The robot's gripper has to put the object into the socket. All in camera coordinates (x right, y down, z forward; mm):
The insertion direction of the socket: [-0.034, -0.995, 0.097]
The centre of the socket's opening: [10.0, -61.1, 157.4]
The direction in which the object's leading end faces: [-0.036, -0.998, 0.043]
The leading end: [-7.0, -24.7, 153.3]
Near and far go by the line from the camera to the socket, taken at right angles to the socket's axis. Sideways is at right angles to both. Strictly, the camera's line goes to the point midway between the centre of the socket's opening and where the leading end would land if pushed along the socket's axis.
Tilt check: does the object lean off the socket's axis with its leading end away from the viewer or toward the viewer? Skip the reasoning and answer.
Toward
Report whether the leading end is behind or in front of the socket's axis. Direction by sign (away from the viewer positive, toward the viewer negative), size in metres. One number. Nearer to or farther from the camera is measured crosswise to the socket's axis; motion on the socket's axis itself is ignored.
-0.0009
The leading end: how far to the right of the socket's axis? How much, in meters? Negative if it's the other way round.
-0.0183
